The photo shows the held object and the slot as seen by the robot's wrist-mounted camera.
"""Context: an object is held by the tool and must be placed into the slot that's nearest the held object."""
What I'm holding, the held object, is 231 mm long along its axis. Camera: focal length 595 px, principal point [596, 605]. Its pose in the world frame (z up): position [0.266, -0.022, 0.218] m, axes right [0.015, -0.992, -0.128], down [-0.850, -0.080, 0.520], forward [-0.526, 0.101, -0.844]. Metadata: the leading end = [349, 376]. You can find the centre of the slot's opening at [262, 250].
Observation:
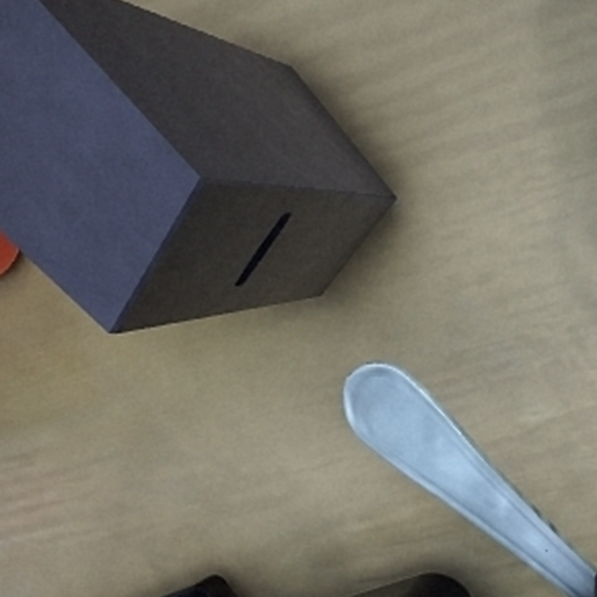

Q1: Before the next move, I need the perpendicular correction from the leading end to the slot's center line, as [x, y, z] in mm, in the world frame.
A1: [0.7, -0.9, -7.8]

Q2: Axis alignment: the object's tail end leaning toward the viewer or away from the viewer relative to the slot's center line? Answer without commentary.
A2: Toward

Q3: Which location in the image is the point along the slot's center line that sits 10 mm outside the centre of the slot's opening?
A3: [299, 291]

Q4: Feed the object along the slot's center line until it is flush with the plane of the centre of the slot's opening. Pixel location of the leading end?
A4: [236, 255]

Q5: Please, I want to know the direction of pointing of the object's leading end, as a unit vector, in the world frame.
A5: [0.65, 0.76, -0.08]

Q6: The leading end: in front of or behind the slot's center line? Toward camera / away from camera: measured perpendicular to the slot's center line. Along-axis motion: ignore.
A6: In front

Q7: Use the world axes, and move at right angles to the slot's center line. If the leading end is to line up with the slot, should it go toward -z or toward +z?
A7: -z

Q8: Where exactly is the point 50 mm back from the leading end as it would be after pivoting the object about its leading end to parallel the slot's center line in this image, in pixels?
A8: [504, 542]

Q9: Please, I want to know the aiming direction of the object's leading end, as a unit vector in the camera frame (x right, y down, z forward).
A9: [-0.73, -0.65, -0.20]

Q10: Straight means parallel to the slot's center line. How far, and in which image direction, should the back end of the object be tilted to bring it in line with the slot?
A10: 5.9° to the left

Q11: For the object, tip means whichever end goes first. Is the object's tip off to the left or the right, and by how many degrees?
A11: The left, 5.9°

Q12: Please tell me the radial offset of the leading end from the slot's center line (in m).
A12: 0.008 m
